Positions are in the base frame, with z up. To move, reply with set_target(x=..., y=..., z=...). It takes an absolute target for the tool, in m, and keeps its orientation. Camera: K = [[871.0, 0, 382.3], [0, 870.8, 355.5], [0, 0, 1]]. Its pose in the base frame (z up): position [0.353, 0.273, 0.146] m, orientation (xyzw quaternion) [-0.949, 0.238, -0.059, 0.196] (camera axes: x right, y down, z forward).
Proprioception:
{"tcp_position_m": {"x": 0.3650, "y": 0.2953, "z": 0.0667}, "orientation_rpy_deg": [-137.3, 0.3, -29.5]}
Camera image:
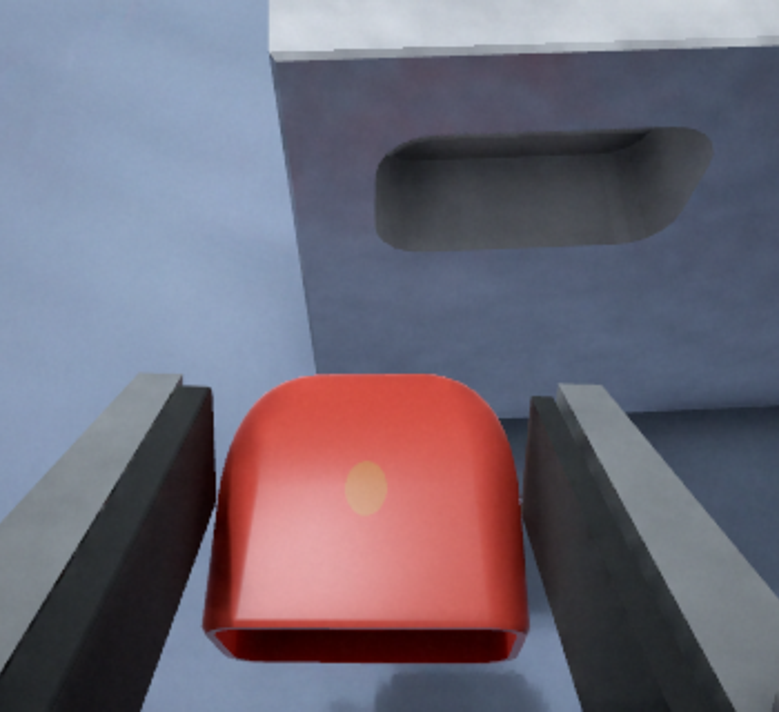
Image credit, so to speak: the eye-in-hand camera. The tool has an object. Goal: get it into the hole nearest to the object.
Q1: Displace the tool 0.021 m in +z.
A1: set_target(x=0.3650, y=0.2953, z=0.0877)
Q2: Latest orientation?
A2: [-137.3, 0.3, -29.5]
